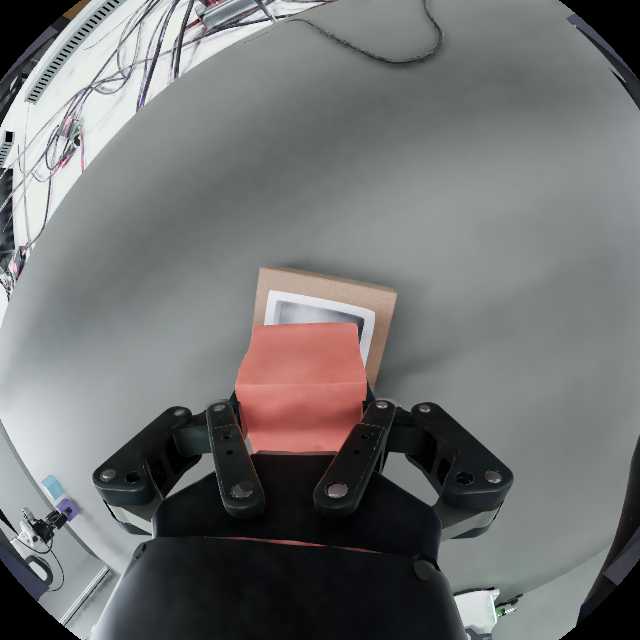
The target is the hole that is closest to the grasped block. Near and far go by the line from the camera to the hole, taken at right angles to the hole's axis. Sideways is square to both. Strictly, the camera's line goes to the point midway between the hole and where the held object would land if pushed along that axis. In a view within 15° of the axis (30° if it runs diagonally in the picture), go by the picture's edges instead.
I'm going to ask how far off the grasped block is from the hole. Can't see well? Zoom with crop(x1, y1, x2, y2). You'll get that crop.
crop(160, 240, 390, 470)
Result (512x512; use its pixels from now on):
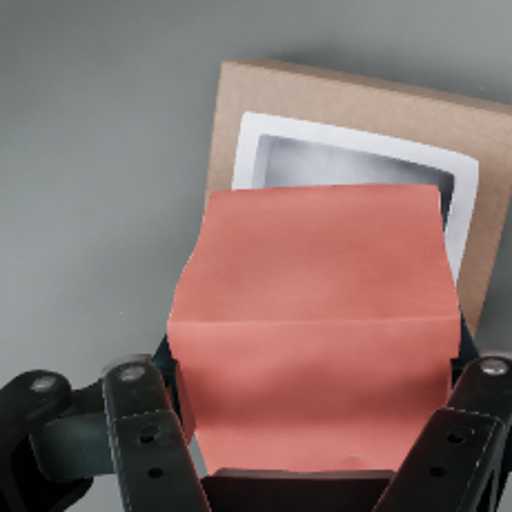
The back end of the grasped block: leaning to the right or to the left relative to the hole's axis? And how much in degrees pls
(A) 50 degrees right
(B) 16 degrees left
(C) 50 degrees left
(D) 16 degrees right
D
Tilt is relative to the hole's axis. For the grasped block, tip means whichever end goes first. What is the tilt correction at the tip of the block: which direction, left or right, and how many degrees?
Right, 16°
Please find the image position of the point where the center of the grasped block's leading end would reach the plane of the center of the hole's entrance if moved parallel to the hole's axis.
(342, 252)
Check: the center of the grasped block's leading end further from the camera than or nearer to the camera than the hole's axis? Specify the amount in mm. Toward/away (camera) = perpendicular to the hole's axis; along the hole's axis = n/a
Further, 3 mm
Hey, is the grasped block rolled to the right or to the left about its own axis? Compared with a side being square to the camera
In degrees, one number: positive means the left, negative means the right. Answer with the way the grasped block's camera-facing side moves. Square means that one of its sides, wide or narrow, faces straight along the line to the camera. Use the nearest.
4
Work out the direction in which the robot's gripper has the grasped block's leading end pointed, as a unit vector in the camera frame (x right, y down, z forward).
[-0.02, -0.44, 0.90]
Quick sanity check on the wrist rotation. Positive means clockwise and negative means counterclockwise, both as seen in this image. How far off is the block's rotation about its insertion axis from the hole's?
-10°
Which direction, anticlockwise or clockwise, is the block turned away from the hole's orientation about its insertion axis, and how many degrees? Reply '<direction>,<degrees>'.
anticlockwise,10
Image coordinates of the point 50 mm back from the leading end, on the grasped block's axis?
(327, 396)
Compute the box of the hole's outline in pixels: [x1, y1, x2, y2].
[236, 130, 461, 345]
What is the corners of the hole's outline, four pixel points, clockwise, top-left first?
(258, 130), (461, 171), (420, 345), (236, 301)
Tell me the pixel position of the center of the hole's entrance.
(341, 241)
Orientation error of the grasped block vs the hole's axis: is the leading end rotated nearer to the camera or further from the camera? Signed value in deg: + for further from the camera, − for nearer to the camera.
-7
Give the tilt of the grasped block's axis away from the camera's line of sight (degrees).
35 degrees
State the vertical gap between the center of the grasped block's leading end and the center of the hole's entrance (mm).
20 mm
